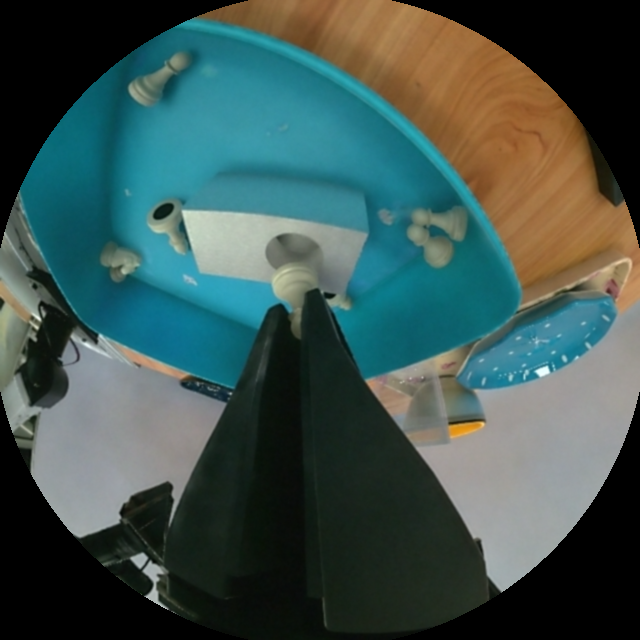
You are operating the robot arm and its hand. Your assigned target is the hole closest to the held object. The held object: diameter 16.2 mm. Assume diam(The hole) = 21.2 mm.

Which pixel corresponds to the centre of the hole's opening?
(294, 256)
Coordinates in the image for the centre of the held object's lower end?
(294, 278)
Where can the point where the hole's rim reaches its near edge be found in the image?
(299, 233)
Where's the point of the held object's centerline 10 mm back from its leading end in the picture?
(298, 300)
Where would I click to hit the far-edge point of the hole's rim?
(289, 276)
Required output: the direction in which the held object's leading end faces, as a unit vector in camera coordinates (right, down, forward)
[-0.22, -0.84, 0.50]
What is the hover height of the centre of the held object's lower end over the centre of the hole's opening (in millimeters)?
5.6 mm
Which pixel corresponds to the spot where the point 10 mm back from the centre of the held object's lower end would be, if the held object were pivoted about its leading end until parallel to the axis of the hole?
(289, 300)
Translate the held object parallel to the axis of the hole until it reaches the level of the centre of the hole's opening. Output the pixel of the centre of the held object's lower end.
(296, 267)
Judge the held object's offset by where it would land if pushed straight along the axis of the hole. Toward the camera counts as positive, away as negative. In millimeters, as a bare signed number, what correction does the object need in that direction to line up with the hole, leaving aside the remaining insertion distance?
5.0
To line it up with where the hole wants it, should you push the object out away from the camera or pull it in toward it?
Pull in
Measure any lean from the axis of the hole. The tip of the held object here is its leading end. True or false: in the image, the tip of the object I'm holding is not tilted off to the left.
False
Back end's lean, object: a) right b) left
a
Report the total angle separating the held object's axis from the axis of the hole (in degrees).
17.8 degrees
